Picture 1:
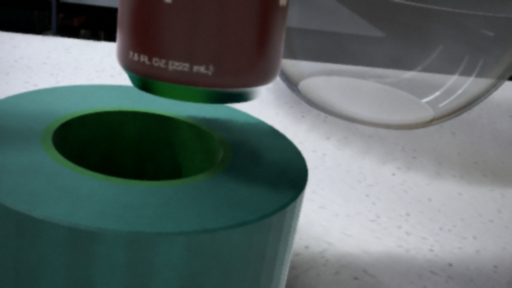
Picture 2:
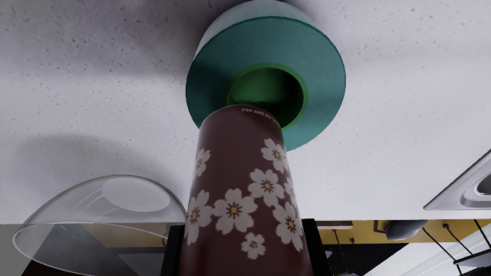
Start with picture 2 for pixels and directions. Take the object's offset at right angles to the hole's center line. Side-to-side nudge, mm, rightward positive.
19.8 mm
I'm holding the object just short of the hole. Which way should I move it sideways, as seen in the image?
Right.
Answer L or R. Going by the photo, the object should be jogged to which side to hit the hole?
R
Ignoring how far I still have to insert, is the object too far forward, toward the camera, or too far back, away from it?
It's too far back.
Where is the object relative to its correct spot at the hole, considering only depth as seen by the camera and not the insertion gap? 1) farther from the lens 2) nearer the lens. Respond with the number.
1
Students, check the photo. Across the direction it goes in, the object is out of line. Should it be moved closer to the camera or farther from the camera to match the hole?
Closer
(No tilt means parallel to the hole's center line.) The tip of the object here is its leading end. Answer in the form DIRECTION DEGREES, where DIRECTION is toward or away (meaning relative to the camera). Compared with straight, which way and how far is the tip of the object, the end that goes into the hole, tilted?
toward 6
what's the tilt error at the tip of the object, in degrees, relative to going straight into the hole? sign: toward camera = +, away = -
+6°
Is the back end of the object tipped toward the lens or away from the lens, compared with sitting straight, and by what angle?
Away from the lens, 6°
